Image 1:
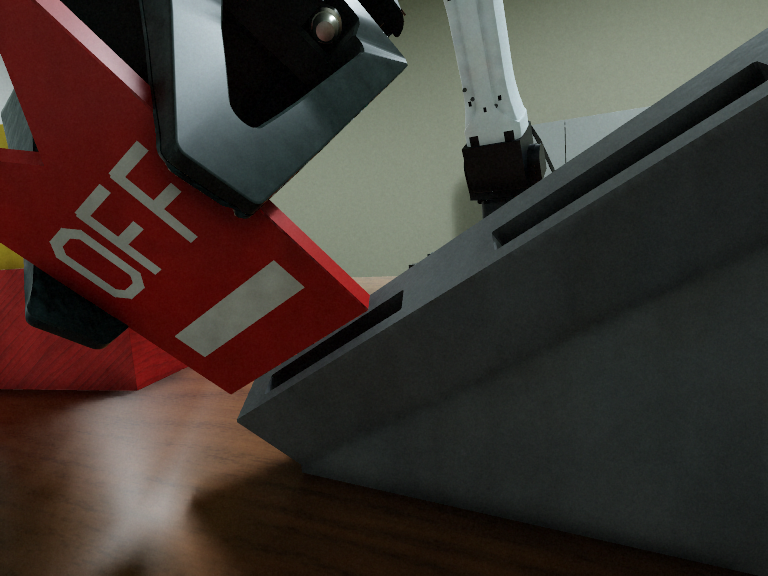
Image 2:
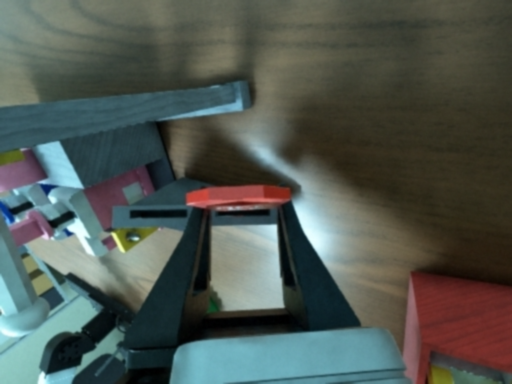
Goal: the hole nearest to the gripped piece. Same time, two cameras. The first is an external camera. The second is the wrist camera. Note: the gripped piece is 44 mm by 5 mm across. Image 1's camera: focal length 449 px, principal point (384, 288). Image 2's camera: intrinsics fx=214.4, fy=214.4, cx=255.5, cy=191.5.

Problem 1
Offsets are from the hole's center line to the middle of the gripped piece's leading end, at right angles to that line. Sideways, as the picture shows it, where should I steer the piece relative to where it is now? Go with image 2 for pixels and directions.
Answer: Further left

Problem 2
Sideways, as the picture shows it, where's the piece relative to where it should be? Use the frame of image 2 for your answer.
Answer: Too far right

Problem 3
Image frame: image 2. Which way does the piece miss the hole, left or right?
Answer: right

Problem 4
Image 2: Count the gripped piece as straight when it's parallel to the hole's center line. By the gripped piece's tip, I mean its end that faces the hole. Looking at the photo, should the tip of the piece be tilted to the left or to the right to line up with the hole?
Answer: To the left.

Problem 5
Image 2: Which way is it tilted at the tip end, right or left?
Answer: right

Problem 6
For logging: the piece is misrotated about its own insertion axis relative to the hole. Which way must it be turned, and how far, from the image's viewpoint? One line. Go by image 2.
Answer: clockwise 1.7 degrees

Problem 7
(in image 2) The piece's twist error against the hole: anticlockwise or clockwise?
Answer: The twist error is anticlockwise.

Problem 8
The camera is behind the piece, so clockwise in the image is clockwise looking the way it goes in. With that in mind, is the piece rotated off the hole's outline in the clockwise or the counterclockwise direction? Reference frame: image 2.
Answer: It's rotated off in the counterclockwise direction.

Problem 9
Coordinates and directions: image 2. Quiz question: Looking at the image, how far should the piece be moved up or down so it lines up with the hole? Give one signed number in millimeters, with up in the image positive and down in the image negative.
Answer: -4.7 mm

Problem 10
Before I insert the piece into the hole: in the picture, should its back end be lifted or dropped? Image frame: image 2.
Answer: Dropped
